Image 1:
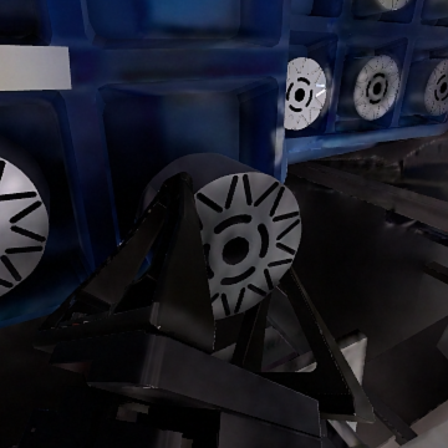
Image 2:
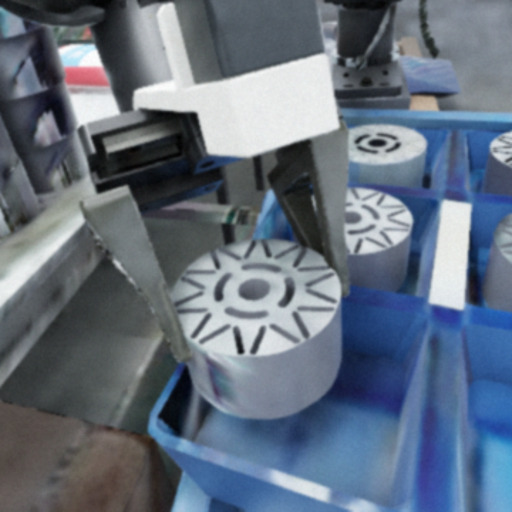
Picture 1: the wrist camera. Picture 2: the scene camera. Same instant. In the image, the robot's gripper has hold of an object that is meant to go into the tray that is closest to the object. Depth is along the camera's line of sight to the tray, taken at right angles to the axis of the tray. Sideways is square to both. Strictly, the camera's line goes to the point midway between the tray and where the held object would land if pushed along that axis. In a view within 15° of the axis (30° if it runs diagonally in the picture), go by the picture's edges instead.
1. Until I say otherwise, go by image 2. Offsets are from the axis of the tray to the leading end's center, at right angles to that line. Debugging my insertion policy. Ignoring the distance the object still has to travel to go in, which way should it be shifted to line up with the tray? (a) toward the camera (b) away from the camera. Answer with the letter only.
a
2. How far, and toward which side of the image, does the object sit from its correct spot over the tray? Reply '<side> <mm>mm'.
left 17.0mm
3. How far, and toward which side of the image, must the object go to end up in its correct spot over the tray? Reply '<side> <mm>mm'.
right 17.0mm
